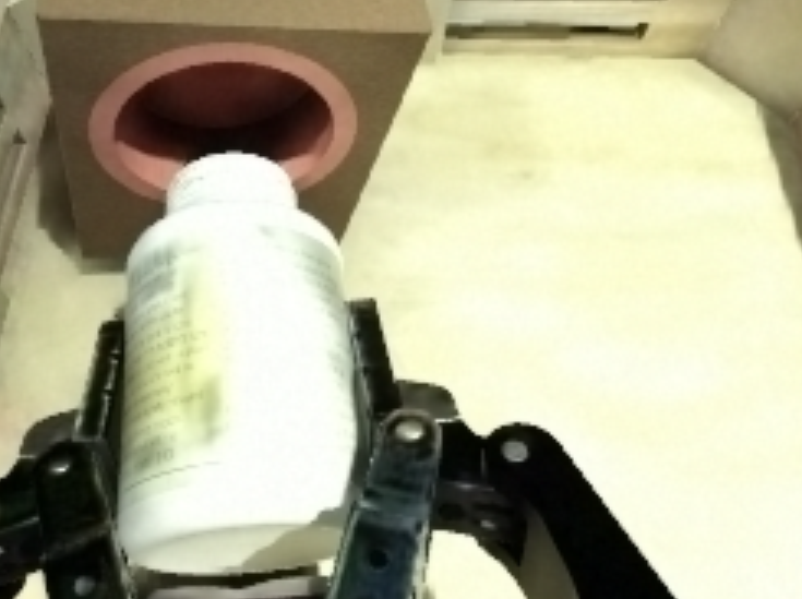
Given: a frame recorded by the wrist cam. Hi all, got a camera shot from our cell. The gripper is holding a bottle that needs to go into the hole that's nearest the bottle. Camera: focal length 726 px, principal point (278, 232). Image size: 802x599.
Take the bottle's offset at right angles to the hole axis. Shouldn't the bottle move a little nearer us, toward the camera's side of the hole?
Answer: Yes
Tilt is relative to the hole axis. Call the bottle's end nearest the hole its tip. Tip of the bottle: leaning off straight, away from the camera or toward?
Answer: Away
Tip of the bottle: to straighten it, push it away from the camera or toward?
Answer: Toward
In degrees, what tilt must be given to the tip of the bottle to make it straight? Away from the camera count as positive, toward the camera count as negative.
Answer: -5°
